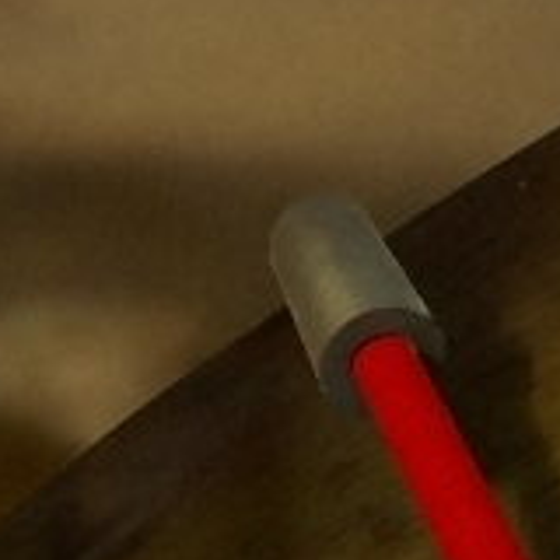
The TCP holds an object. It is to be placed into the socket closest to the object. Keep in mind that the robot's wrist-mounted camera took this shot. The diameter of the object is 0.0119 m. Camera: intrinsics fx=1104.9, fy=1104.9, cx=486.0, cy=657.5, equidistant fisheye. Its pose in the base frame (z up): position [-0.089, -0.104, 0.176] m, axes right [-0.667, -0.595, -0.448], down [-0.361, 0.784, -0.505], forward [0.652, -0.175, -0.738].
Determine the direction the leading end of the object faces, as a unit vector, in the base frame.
[0.80, -0.47, 0.36]

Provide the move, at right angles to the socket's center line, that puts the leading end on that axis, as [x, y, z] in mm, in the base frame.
[0.4, 0.7, -4.5]

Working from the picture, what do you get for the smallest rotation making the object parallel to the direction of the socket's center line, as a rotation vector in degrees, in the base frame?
[10, 19, 3]

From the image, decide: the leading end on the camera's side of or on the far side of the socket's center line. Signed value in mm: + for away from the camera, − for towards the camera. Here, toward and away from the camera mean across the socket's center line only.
-5

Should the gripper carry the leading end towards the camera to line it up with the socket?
No

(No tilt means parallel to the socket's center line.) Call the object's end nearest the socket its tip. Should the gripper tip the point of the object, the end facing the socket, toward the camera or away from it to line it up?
Away from it

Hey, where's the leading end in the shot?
[378, 352]

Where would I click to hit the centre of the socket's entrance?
[383, 364]

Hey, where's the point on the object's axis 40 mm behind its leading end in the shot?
[466, 522]

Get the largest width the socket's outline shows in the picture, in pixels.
73 px

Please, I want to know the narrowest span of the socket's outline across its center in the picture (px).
60 px

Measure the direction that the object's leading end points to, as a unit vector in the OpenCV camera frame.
[-0.42, -0.84, 0.34]

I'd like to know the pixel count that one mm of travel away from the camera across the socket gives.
4.4

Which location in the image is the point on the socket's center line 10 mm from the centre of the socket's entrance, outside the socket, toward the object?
[397, 391]

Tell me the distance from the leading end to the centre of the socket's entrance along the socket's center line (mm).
2 mm
